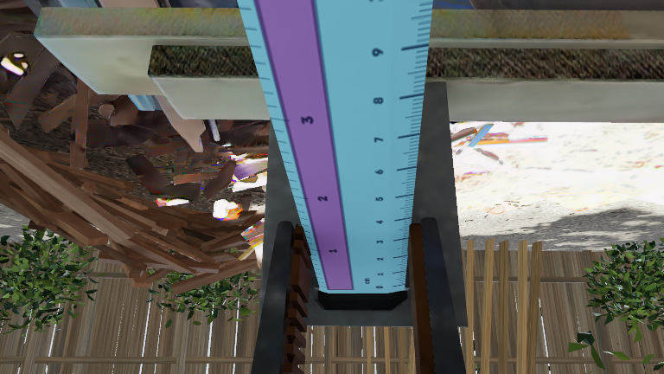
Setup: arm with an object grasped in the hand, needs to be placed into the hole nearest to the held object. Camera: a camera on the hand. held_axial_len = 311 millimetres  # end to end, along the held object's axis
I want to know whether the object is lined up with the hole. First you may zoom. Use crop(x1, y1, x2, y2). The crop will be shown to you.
crop(180, 24, 530, 374)
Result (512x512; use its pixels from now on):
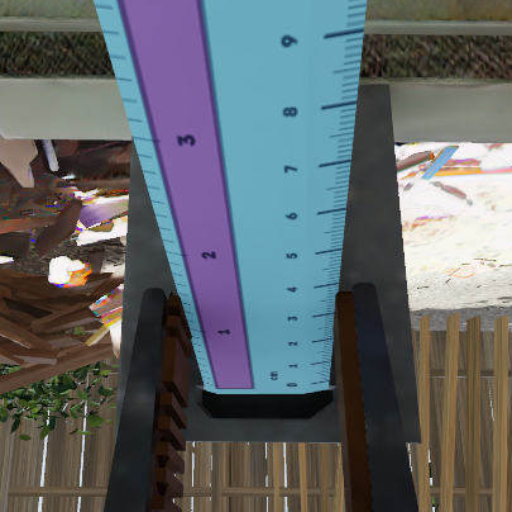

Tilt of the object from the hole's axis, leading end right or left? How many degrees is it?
1 deg right

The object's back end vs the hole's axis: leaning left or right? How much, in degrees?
1 deg left
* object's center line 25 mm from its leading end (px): [261, 339]

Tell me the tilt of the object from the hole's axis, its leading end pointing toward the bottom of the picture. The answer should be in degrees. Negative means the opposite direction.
20

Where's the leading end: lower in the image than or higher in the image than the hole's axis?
higher

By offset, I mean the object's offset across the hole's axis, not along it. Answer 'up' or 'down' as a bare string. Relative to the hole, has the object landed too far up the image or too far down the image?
up
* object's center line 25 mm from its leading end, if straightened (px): [265, 382]

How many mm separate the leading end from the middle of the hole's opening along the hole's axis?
Unclear from nearly end-on: about 2 to 19 mm. A side view would settle it.

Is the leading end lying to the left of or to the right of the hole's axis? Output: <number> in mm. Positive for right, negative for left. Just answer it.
0.1
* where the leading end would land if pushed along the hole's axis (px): [266, 391]
